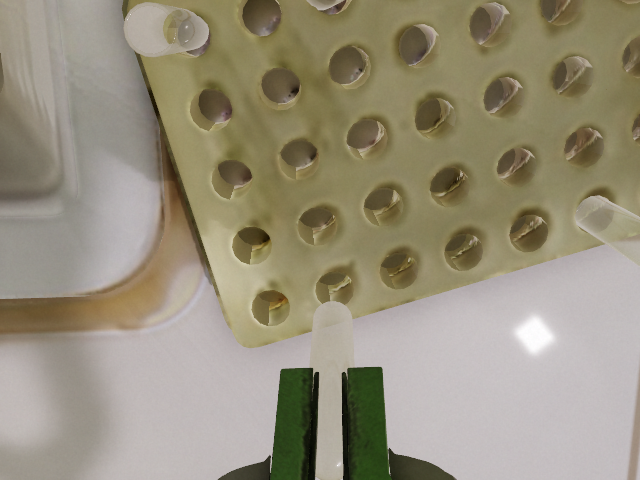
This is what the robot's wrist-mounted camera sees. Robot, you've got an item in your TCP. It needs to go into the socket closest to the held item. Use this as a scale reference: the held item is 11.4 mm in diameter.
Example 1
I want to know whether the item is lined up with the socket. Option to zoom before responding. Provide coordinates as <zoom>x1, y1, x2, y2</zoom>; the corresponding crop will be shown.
<zoom>230, 230, 410, 410</zoom>
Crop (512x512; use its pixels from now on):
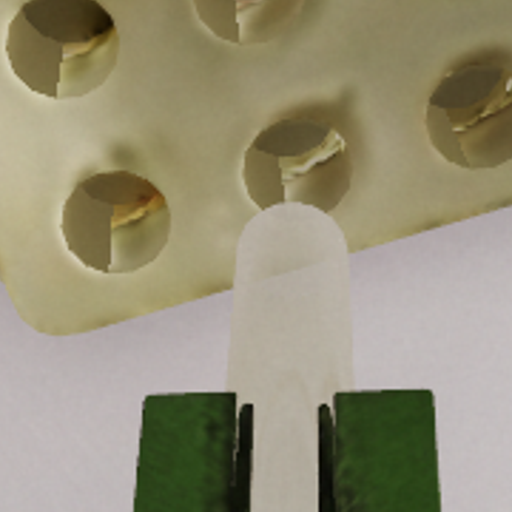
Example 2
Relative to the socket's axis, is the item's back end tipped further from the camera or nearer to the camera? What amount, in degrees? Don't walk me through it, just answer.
0°
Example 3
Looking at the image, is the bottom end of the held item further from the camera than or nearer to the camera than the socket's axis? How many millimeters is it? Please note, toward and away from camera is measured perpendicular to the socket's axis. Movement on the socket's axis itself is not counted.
1 mm further
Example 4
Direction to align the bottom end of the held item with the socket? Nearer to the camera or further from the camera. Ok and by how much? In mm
1 mm nearer
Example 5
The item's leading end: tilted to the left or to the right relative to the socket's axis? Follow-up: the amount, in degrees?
4° right
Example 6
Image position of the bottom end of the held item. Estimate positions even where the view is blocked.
[292, 252]
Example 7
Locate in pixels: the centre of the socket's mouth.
[297, 170]
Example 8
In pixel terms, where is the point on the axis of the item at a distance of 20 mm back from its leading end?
[290, 339]
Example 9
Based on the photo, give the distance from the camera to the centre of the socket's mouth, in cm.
22.5 cm
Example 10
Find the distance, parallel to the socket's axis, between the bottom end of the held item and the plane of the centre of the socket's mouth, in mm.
20 mm
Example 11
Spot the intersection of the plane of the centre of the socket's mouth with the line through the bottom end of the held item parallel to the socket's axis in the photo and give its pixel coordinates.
[280, 183]
